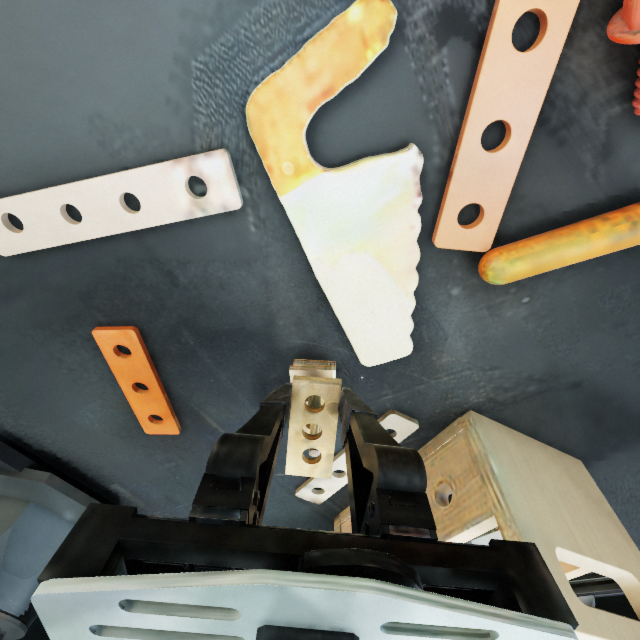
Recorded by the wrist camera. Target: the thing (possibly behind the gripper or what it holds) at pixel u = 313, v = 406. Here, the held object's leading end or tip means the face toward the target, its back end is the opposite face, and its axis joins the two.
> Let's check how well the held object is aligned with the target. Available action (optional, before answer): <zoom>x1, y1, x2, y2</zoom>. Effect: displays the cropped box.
<zoom>230, 320, 440, 530</zoom>
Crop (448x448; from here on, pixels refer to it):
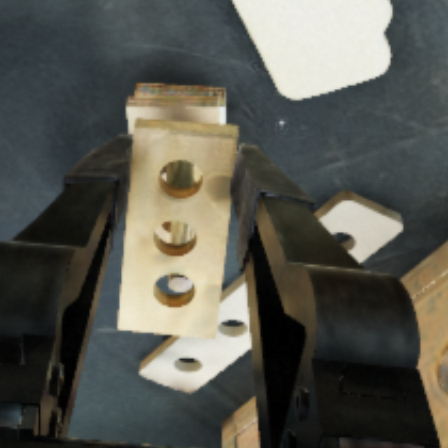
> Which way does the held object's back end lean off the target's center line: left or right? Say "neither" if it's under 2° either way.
neither
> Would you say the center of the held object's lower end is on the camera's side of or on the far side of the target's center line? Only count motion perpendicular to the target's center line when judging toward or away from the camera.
Camera's side
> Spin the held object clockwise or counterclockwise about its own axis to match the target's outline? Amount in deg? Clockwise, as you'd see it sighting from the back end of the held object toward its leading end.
6° counterclockwise
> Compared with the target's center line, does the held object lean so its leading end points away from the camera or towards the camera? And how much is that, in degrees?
15° away
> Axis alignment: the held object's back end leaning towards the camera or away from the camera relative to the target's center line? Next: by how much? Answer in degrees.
15° towards
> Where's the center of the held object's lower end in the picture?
(175, 227)
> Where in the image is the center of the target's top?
(177, 183)
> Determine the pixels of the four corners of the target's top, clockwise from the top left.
(124, 107), (219, 107), (222, 249), (142, 248)
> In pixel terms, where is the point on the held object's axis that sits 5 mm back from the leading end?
(174, 238)
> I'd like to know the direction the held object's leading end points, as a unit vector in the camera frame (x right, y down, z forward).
[0.02, -0.34, 0.94]
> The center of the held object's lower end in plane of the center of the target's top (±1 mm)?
No
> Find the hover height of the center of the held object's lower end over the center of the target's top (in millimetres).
29
